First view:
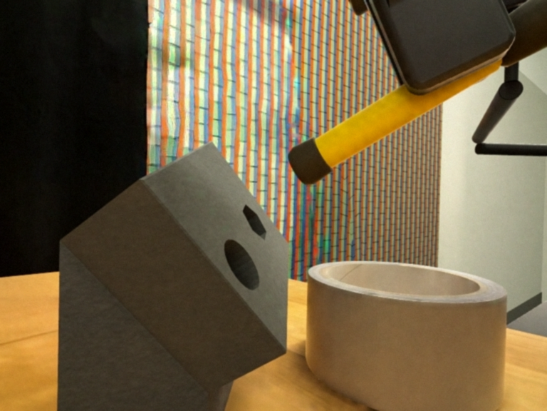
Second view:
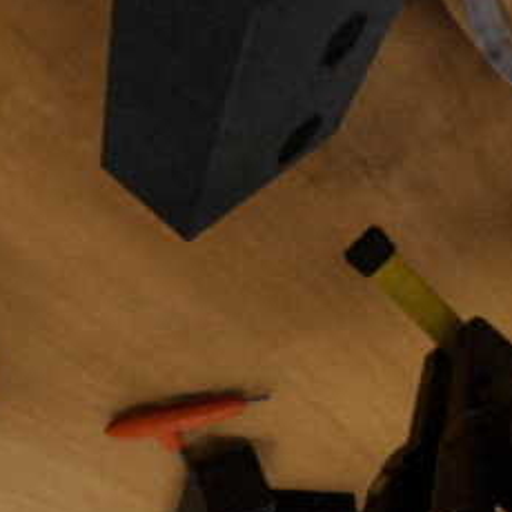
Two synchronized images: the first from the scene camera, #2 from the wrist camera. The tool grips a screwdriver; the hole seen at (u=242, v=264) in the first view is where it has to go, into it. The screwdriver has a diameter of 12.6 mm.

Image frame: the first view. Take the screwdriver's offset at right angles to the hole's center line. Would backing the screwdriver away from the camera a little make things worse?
No
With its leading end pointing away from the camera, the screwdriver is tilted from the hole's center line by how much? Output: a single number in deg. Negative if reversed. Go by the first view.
9
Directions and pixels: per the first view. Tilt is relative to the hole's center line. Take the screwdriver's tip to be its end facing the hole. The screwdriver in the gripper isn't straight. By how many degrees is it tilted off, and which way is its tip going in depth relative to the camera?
9°, tip away from the camera
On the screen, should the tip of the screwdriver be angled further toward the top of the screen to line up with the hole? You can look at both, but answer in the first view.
No
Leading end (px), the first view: (298, 169)
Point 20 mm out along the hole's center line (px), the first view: (293, 232)
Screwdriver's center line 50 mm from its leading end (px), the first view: (472, 63)
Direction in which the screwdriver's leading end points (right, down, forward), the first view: [-0.80, 0.46, 0.38]
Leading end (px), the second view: (358, 239)
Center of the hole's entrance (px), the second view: (300, 139)
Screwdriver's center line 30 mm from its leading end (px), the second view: (438, 320)
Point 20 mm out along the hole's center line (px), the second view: (353, 183)
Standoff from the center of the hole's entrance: 32.4 mm
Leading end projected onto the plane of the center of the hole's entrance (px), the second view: (265, 160)
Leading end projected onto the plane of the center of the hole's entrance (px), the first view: (214, 225)
